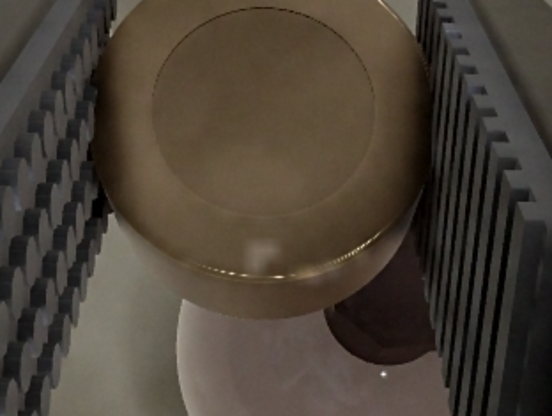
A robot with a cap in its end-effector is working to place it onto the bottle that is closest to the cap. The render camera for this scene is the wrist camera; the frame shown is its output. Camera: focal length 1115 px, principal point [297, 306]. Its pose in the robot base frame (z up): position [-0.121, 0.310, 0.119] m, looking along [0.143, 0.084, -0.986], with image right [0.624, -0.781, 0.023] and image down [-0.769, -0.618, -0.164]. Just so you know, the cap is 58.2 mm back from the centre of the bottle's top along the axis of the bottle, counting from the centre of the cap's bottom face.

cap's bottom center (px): [264, 172]
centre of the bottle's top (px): [405, 270]
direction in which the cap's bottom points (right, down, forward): [-0.02, 0.24, 0.97]
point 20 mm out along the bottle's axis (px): [424, 240]
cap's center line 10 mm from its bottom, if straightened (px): [264, 139]
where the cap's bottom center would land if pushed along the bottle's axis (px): [266, 284]

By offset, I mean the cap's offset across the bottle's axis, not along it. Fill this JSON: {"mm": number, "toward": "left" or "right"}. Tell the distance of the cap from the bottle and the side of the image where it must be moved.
{"mm": 20.4, "toward": "right"}

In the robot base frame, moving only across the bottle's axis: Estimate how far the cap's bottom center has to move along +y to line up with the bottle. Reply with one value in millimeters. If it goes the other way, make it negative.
-14.6

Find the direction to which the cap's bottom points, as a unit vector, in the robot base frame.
[-0.06, -0.05, -1.00]

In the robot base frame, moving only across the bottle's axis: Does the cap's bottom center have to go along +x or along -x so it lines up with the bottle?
+x

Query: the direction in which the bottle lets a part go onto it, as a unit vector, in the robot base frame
[0.00, 0.00, -1.00]

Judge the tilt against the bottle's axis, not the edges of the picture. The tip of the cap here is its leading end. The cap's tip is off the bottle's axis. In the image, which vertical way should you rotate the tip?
Up

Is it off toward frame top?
No

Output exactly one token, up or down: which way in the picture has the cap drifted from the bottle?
down
